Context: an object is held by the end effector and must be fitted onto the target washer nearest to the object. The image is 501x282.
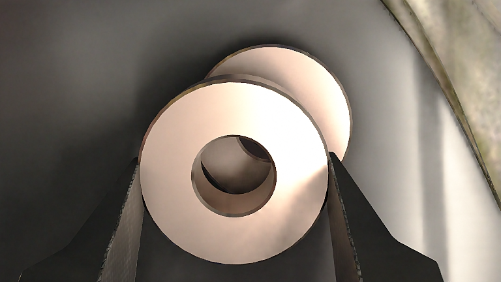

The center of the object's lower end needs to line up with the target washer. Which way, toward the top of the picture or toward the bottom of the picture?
up

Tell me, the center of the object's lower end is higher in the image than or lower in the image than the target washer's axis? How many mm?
6.4 mm lower

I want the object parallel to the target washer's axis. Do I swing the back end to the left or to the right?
left

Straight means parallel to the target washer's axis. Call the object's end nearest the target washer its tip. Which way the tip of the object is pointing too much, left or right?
It points too much to the left.

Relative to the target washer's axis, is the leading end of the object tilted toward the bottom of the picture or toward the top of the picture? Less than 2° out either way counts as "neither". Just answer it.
neither

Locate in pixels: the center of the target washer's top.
(269, 127)

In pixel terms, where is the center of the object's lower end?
(236, 160)

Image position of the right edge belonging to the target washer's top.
(353, 128)

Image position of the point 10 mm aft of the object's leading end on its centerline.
(234, 172)

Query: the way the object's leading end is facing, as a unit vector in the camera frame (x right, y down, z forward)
[0.01, -0.21, 0.98]

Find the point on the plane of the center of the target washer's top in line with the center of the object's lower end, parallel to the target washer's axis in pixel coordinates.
(240, 152)

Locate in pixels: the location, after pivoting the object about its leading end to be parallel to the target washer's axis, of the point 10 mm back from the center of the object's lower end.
(230, 171)
